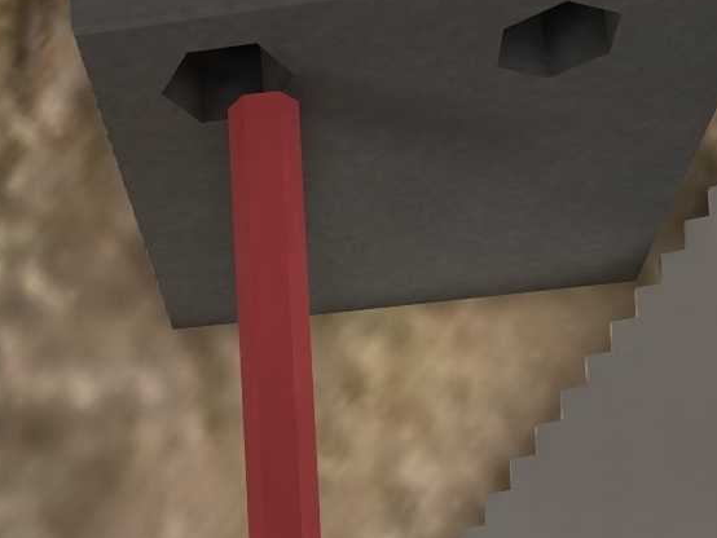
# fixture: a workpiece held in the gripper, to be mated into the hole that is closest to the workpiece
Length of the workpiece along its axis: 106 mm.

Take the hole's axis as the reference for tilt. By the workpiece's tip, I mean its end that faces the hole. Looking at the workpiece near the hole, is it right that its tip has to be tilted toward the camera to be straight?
No
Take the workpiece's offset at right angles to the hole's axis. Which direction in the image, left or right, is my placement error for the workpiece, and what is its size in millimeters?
Right, 2.9 mm
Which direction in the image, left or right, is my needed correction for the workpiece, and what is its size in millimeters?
Left, 2.9 mm
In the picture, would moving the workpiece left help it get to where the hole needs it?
Yes
